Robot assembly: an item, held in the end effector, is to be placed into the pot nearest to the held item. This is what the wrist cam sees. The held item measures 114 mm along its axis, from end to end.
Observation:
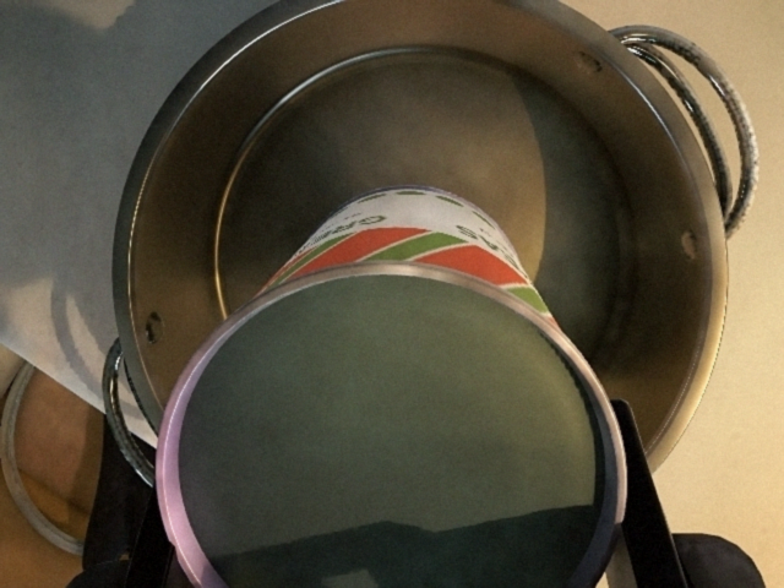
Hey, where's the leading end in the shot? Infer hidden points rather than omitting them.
(407, 303)
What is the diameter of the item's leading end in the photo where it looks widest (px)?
234
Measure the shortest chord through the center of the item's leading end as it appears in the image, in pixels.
225
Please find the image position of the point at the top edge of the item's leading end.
(407, 184)
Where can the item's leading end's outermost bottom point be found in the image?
(407, 411)
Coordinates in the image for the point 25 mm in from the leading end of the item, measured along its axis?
(405, 326)
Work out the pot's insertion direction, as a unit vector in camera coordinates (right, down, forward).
[0.07, -0.15, 0.99]
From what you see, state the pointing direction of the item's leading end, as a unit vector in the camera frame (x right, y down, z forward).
[0.05, -0.25, 0.97]
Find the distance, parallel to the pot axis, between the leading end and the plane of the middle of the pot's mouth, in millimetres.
Can't tell exactly when looking along the axis: roughly 10 to 36 mm. A look from the side would settle it.
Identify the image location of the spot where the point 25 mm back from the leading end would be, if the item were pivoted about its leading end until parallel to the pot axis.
(403, 317)
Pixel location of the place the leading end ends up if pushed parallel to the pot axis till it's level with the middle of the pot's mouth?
(411, 292)
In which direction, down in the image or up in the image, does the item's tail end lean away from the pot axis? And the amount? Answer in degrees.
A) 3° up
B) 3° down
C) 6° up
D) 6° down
D
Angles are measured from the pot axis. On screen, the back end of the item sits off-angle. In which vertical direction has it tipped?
Down
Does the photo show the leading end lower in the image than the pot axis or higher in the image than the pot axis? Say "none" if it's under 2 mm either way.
none
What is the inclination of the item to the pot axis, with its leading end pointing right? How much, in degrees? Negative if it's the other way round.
-1
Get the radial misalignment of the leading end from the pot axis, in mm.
0.6
